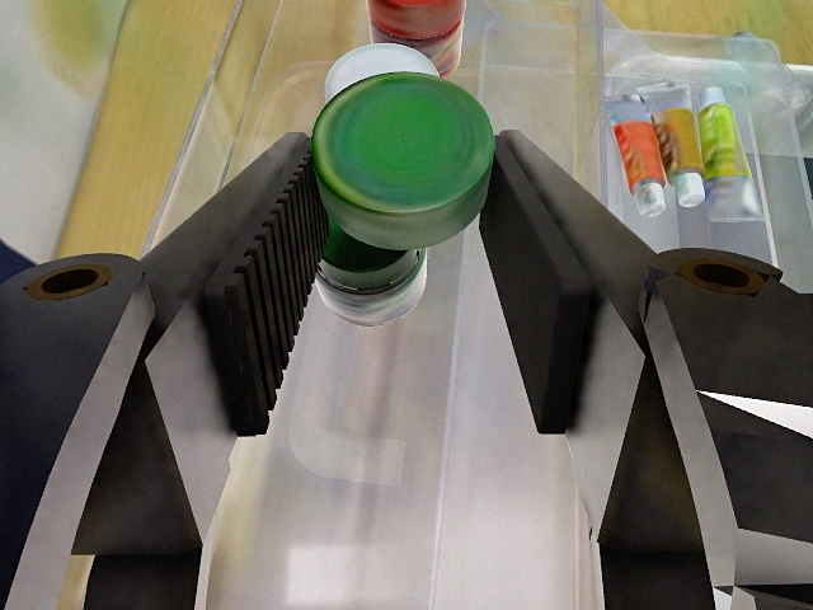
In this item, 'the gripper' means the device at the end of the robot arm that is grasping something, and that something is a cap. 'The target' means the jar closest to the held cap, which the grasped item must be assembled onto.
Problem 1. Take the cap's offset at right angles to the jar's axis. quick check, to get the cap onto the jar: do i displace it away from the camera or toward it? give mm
away from the camera, 10 mm

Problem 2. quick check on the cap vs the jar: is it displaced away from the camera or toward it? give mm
toward the camera, 10 mm
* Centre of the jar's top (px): (362,224)
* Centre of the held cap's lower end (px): (403,178)
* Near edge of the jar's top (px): (367,272)
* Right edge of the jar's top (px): (417,218)
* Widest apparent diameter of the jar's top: 110 px
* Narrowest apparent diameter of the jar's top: 92 px
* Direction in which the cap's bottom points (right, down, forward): [0.02, 0.43, 0.90]
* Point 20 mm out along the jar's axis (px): (354,174)

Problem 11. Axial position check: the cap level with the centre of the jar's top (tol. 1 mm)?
No
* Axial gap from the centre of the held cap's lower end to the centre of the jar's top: 29 mm
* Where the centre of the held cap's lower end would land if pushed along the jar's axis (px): (406,252)
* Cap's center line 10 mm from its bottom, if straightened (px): (402,143)
